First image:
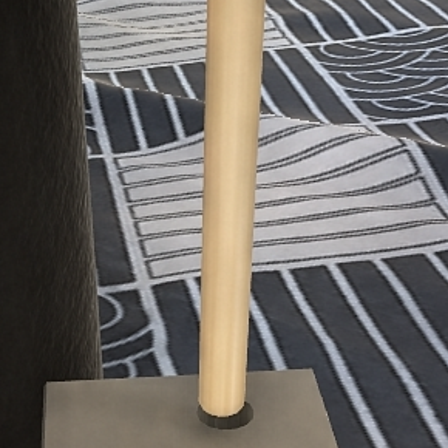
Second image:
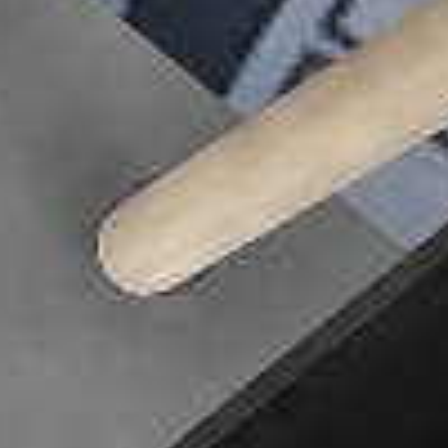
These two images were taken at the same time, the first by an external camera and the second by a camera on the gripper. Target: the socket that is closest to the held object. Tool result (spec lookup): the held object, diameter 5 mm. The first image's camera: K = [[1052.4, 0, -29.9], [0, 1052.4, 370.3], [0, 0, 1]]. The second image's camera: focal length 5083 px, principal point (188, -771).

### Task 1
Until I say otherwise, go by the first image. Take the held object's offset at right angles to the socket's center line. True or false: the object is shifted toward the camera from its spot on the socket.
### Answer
True
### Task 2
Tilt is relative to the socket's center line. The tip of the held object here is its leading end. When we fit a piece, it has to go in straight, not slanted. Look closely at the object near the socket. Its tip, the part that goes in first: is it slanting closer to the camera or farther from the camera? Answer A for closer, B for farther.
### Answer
B
